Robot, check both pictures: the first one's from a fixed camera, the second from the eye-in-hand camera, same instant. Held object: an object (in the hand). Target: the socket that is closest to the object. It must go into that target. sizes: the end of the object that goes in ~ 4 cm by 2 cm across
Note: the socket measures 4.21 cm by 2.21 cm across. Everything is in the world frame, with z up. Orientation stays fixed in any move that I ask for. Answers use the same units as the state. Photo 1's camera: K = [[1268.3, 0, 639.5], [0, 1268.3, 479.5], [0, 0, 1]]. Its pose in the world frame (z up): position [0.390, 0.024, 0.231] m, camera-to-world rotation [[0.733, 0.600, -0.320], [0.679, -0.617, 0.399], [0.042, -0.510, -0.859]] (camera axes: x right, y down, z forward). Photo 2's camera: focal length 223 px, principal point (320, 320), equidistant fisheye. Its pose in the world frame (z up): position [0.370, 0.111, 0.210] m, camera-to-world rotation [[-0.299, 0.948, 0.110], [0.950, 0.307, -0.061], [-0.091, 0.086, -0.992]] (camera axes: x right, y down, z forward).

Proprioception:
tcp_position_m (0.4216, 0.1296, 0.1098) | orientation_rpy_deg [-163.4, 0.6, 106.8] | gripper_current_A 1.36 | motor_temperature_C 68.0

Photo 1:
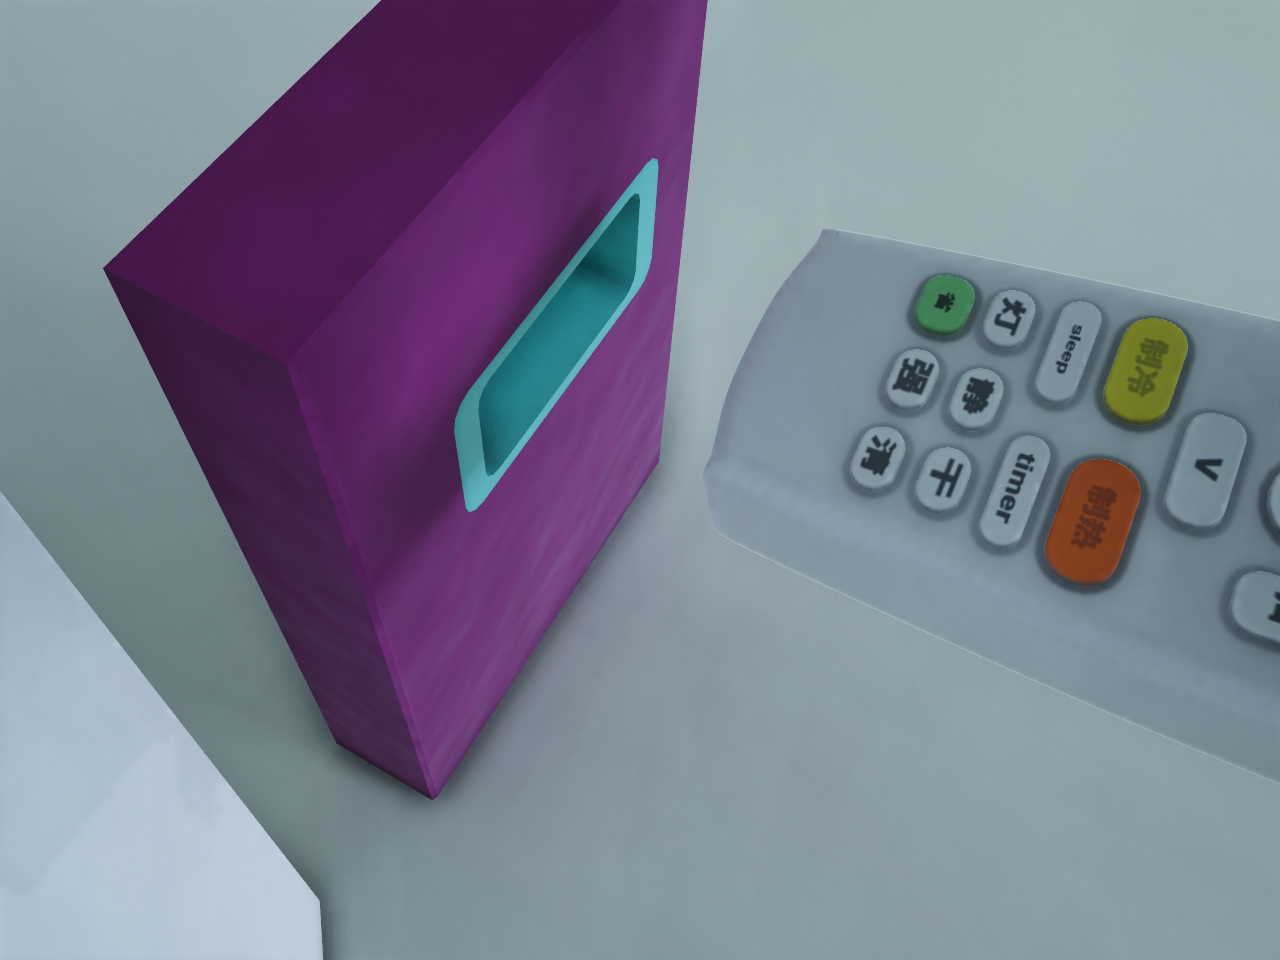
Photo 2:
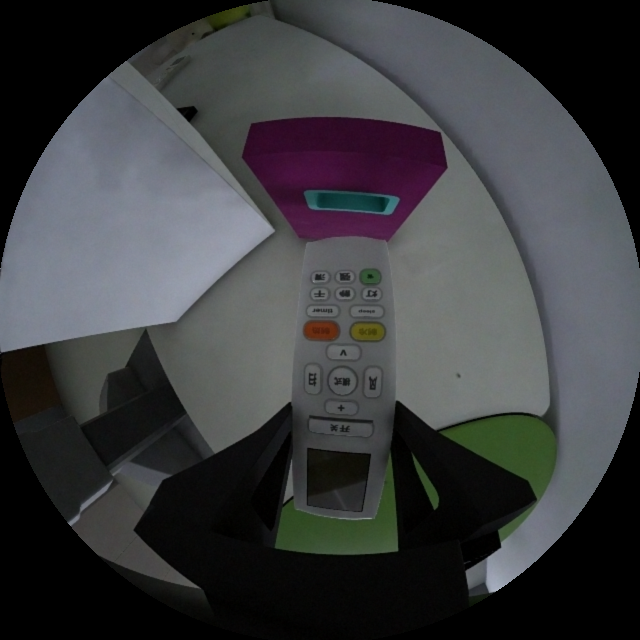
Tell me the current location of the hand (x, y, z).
(0.4216, 0.1296, 0.1098)
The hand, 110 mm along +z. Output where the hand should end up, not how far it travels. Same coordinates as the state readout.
(0.4216, 0.1296, 0.2198)
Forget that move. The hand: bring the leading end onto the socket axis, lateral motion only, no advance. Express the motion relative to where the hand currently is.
(-0.0003, 0.0012, -0.0126)
